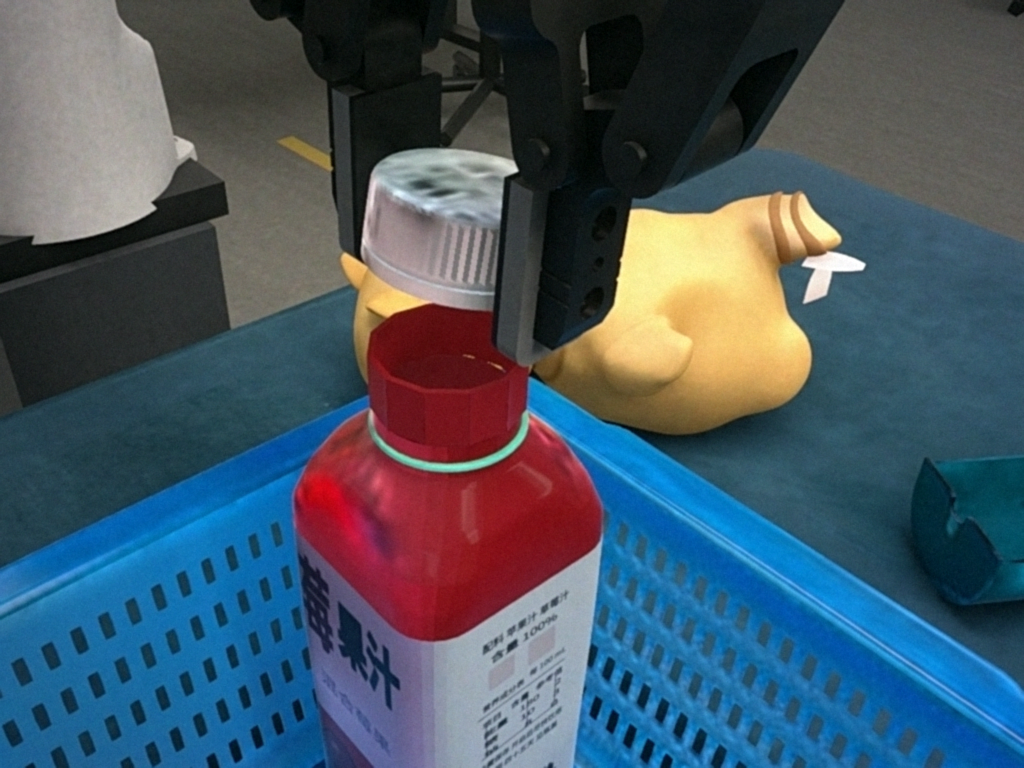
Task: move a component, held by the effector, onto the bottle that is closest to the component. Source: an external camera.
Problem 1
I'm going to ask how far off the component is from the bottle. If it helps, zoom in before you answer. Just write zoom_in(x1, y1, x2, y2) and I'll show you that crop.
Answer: zoom_in(300, 90, 690, 480)
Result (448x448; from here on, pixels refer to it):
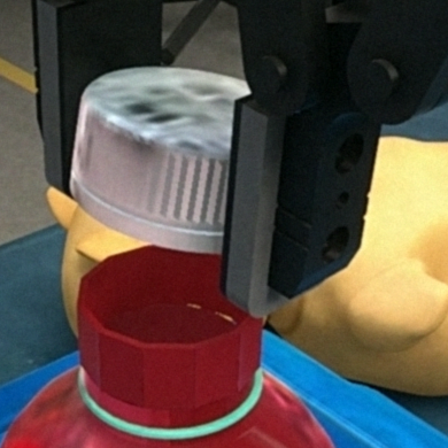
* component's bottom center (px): [186, 197]
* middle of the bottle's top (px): [171, 293]
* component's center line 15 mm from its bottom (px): [199, 116]
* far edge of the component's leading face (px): [184, 152]
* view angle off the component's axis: 65.5°
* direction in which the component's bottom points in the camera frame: [-0.17, 0.84, 0.51]
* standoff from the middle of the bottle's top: 18.4 mm
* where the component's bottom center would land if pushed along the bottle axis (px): [185, 286]
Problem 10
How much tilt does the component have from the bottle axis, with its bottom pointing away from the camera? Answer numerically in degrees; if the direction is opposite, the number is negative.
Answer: -4.7
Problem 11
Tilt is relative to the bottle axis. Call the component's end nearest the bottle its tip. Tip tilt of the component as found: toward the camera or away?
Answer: As found, the tip is tilted 4.7° toward the camera.
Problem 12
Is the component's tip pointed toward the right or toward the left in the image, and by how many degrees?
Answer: Toward the left, 8.0°
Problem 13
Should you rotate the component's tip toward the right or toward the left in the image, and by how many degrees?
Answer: Toward the right, 8.0°
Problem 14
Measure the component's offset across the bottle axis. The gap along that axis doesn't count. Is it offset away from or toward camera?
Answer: Away
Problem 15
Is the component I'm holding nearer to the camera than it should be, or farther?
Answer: It's farther than it should be.
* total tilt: 9.3°
